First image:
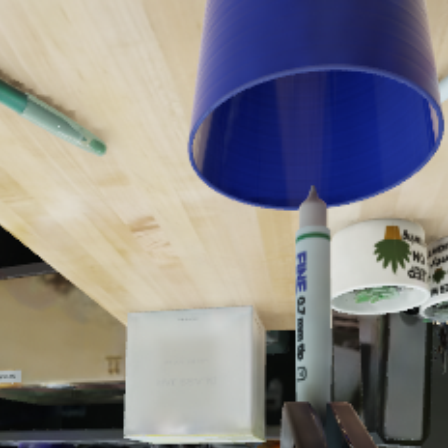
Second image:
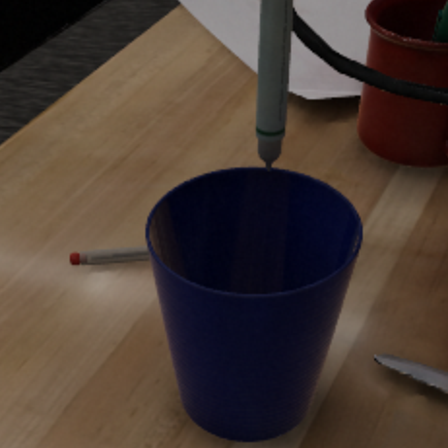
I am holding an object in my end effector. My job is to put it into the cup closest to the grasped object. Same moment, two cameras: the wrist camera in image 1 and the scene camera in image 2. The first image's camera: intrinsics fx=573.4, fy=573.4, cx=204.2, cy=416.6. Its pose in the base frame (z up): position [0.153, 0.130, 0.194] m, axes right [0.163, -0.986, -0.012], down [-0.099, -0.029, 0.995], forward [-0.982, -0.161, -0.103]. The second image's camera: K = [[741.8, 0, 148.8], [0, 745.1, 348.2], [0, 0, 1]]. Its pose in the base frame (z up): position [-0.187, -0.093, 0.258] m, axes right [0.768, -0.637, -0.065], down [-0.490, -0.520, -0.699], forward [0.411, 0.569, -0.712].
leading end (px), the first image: (313, 185)
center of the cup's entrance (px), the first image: (310, 154)
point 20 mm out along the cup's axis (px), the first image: (311, 211)
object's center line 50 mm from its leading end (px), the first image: (313, 345)
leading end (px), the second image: (268, 170)
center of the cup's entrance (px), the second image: (252, 225)
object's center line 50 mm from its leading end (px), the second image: (275, 35)
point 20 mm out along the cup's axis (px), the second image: (254, 179)
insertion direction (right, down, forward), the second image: [0.07, 0.70, 0.71]
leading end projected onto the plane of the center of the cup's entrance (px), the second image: (266, 209)
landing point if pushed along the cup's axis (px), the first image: (312, 133)

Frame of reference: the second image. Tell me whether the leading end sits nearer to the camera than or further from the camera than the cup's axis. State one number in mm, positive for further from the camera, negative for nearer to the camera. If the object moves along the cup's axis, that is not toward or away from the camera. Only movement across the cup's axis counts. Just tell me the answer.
10.5

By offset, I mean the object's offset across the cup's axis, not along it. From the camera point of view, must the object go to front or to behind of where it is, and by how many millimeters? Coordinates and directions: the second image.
To front, 10.5 mm
